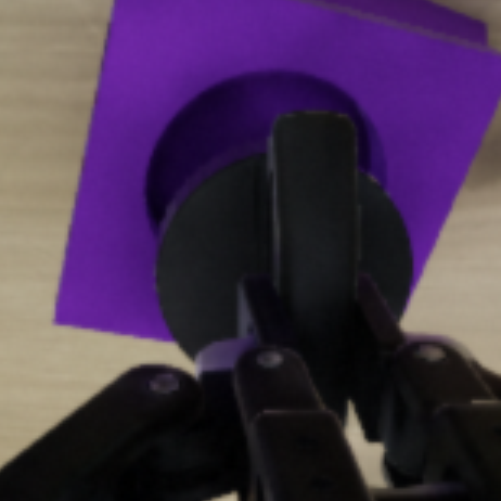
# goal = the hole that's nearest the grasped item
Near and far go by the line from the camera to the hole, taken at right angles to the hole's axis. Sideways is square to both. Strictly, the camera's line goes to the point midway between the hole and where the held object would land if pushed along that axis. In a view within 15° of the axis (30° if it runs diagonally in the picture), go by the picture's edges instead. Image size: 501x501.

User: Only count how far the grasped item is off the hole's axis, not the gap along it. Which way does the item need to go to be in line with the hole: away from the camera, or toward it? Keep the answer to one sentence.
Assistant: It needs to go toward the camera.

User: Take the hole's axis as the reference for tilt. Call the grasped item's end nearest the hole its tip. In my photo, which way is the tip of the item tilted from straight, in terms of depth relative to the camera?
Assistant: Away from the camera

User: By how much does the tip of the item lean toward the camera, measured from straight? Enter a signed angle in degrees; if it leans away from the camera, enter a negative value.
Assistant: -11.5°

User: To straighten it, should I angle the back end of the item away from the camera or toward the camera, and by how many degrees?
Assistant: Away from the camera, 11.5 degrees
